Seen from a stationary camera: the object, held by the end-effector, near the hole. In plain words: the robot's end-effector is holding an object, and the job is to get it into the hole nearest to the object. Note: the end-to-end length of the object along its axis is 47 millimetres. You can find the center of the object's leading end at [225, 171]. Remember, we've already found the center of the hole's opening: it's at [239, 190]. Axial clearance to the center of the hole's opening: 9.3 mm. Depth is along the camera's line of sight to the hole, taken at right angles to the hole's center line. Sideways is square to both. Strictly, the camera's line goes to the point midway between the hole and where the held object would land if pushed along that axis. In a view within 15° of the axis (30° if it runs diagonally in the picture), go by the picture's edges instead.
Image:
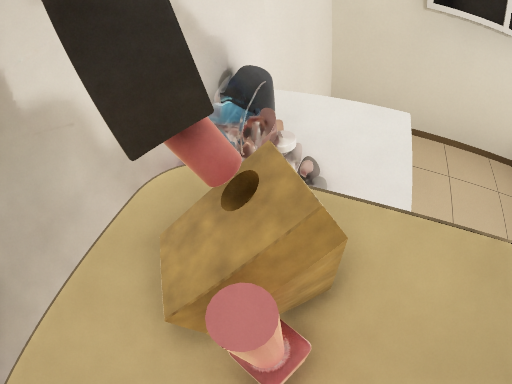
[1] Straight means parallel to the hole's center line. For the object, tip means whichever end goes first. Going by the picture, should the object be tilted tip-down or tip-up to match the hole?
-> tip-up
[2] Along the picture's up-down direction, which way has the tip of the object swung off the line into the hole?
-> Downward
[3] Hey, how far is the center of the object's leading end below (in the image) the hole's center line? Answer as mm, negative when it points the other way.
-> -1.7
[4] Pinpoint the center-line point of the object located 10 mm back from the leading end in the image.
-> [207, 152]
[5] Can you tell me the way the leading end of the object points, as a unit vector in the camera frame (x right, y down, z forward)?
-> [0.52, 0.59, 0.62]
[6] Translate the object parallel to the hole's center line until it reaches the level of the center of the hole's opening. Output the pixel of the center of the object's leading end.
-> [242, 186]
